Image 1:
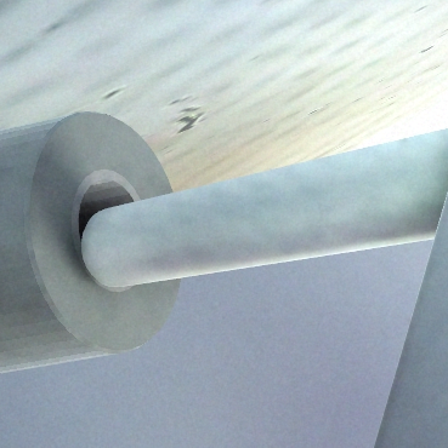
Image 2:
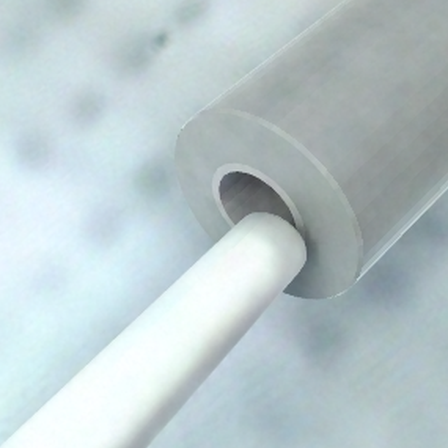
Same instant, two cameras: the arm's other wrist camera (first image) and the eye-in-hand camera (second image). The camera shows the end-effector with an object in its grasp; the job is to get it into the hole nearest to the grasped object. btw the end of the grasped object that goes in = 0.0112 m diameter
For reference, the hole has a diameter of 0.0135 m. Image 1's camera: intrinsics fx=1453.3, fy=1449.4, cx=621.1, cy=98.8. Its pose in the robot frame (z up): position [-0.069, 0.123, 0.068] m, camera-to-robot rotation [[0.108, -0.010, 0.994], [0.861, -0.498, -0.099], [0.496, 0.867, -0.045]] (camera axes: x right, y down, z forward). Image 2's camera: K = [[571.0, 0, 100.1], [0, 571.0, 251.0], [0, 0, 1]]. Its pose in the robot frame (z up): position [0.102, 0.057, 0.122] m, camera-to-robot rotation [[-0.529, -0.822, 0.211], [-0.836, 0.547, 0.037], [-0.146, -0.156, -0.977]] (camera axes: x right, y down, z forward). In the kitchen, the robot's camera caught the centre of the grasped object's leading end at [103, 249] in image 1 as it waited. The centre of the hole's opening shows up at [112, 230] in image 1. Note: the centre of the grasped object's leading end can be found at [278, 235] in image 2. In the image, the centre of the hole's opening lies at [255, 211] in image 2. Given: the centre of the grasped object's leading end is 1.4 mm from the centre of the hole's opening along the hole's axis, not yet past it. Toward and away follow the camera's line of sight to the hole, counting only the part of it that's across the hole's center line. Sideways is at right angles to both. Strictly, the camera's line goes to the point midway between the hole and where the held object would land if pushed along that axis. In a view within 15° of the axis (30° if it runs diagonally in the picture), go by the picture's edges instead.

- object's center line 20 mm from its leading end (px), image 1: [235, 224]
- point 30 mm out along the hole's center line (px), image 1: [316, 190]
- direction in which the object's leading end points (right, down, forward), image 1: [-0.93, 0.19, 0.33]
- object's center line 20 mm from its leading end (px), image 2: [181, 338]
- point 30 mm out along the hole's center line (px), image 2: [96, 351]
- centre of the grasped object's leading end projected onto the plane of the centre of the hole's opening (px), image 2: [285, 229]
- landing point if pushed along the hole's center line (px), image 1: [93, 251]
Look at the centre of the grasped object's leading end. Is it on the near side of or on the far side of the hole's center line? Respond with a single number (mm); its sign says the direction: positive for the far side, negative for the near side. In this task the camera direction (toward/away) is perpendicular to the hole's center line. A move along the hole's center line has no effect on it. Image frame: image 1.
-4.5
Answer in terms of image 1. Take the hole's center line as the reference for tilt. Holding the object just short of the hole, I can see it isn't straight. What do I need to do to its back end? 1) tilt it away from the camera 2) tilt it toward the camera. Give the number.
1
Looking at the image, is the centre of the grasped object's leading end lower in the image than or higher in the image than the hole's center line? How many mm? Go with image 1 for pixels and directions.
lower, 2.2 mm
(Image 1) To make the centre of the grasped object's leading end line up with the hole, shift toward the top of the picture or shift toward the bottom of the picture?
up
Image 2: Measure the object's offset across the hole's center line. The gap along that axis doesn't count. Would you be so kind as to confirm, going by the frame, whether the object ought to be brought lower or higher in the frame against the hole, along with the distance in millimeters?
Higher, 4.5 mm
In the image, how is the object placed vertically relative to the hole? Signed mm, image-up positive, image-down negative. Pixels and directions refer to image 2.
-4.5 mm
